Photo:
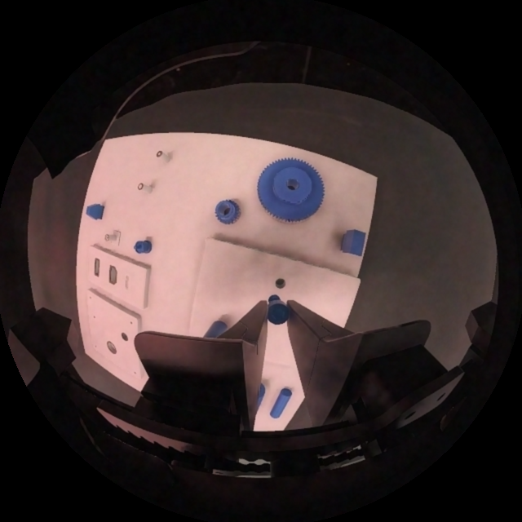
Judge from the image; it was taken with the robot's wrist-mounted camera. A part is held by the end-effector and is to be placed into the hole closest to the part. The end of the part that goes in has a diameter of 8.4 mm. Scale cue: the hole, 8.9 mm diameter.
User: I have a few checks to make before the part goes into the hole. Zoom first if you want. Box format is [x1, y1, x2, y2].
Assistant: [230, 250, 330, 350]
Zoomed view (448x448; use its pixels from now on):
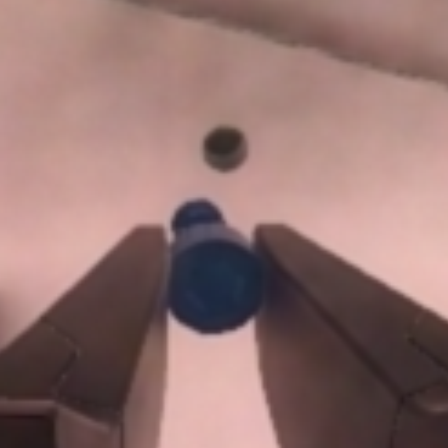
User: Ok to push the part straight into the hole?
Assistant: Not yet. Tilt the part's rear end 4° left, pivoting on its leading end. Shift the part 6 mm right and 4 mm up in the image. Then push it straight in.
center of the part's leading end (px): (197, 223)
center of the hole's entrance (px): (225, 149)
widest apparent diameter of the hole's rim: 46 px
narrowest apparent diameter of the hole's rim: 44 px
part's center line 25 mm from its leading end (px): (213, 280)
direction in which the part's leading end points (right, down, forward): [-0.01, -0.08, 1.00]
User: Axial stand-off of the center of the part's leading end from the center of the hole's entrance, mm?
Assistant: Hard to tell from nearly end-on: about 21 to 38 mm. A look from the side would settle it.
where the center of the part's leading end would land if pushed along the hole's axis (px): (193, 171)
